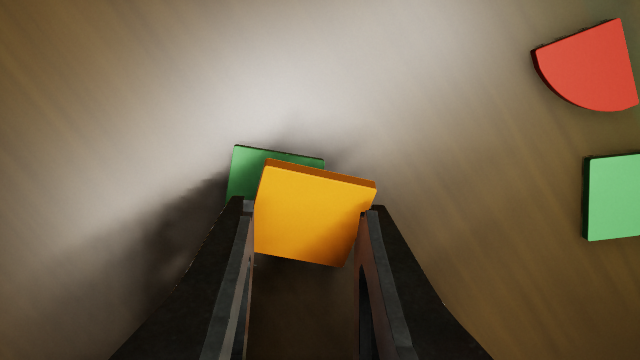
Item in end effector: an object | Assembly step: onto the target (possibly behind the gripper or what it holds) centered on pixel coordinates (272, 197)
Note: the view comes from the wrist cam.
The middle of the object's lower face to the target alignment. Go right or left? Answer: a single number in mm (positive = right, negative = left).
-8
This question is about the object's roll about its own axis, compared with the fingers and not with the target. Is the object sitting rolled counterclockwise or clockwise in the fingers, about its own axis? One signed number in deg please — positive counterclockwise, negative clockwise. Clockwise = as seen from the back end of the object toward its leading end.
-12
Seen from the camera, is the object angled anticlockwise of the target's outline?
No
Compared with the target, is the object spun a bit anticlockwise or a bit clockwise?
clockwise
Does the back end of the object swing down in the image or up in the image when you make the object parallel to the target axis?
up
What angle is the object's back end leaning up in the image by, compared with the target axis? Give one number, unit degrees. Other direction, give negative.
-24
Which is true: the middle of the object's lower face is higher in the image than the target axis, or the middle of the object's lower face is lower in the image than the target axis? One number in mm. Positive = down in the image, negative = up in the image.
-2
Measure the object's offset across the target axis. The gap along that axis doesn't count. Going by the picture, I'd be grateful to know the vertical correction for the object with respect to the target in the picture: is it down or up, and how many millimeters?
Down, 2 mm
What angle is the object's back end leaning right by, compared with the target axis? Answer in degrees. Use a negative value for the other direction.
-3
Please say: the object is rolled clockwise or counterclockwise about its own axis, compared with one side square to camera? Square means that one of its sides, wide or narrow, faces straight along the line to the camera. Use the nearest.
clockwise
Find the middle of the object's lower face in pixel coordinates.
(306, 211)
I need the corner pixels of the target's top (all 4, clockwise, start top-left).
(233, 144), (325, 160), (309, 247), (219, 234)
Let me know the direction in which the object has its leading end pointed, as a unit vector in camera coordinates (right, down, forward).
[-0.03, -0.60, 0.80]
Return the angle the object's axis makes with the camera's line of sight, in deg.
40°
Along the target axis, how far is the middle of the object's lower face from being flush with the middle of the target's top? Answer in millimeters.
Hard to tell when looking along the axis: about 15 to 30 mm. A side view would settle it.
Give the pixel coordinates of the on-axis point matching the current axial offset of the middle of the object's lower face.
(273, 222)
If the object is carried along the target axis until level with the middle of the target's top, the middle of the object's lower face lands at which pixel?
(300, 188)
